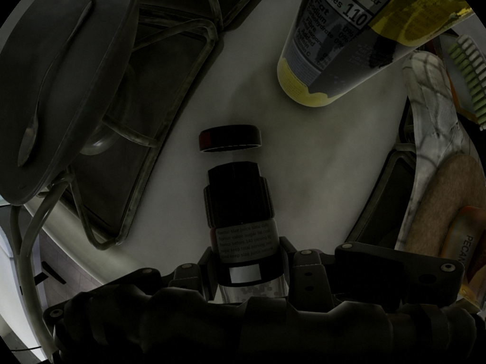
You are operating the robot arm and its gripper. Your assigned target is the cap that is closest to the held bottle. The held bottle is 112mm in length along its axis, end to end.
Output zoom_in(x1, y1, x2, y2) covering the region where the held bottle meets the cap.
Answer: zoom_in(110, 140, 310, 340)
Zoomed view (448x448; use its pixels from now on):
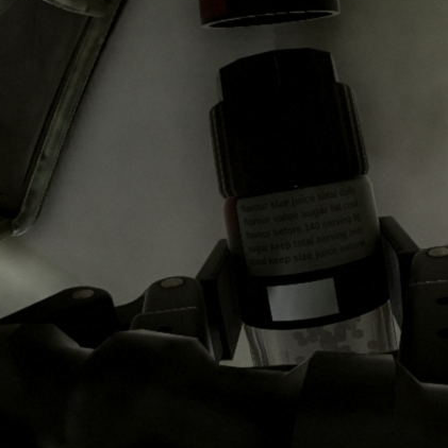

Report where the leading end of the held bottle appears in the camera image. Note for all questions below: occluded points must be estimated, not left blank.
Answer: (275, 69)

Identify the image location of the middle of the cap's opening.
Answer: (270, 20)

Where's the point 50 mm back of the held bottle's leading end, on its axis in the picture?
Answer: (304, 239)

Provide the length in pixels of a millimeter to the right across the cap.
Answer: 3.4

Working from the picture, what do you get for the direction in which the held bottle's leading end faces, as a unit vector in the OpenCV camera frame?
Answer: [-0.17, -0.96, 0.22]

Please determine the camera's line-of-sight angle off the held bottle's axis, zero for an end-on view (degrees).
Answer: 73°

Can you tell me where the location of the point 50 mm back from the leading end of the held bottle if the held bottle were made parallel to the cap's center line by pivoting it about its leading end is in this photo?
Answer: (292, 227)

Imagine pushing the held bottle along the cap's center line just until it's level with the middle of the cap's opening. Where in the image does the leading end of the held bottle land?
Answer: (270, 19)

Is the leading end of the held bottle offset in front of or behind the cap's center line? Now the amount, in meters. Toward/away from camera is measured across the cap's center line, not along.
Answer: Can't tell exactly from this view: probably between 0.0030 m in front and 0.0150 m behind. I'd look again from closer, or from another side.

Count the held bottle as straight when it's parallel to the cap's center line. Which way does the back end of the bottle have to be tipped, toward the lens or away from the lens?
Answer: Away from the lens

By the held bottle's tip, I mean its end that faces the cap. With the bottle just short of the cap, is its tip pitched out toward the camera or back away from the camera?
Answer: Back away from the camera

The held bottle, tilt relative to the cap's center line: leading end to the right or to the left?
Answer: left

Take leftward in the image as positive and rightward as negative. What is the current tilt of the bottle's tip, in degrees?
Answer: 3°

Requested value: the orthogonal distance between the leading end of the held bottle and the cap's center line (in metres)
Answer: 0.0006 m
